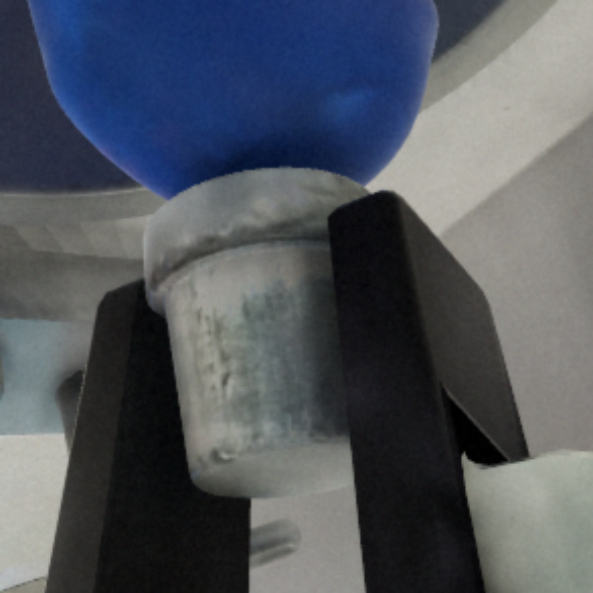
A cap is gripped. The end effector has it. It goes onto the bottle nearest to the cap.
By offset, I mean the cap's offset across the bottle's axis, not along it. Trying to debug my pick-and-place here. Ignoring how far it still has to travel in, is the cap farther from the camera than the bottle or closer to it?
Farther
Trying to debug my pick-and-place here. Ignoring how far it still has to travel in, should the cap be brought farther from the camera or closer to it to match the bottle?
Closer
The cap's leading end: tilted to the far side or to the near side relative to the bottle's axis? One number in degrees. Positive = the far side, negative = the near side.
-0.5
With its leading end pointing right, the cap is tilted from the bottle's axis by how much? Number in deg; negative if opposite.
9.1
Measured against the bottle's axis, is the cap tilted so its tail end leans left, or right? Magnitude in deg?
9.1° left
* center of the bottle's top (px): x=284, y=185
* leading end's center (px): x=261, y=228
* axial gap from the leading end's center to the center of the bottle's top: 3.0 mm
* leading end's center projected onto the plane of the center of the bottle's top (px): x=254, y=204
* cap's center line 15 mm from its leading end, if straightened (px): x=305, y=362
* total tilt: 9.1°
